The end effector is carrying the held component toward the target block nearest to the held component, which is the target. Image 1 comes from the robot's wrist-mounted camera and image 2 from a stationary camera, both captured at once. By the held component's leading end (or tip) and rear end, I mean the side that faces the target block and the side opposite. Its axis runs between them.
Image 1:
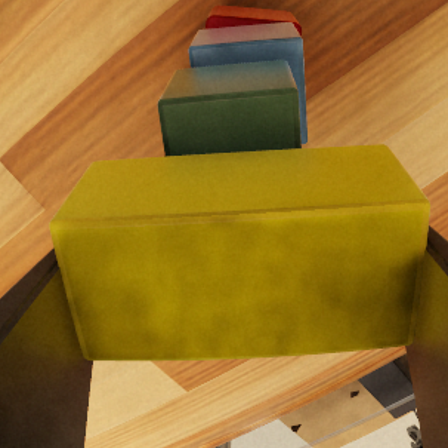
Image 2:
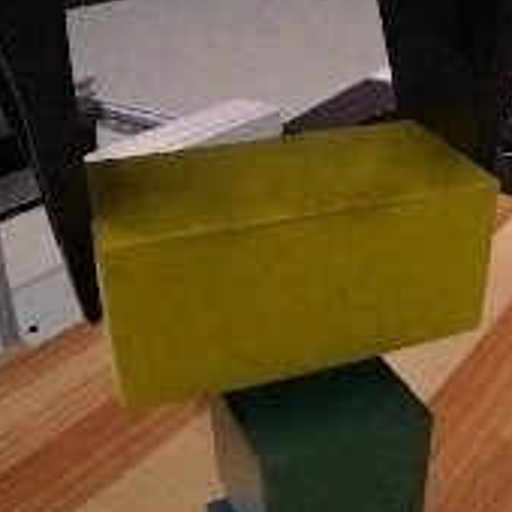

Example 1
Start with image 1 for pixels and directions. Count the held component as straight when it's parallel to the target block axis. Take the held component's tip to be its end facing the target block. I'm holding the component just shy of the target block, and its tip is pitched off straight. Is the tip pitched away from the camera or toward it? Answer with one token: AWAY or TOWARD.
AWAY
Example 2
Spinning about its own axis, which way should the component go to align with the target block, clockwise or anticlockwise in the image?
It should go anticlockwise.
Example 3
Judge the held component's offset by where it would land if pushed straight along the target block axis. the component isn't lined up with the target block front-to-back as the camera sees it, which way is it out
back, away from the camera
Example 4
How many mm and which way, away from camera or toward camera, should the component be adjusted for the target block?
9.4 mm toward the camera.
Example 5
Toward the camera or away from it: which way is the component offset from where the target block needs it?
Away
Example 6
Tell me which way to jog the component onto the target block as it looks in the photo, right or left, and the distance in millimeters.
Left, 2.2 millimeters
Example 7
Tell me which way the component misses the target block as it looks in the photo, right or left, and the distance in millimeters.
Right, 2.2 millimeters
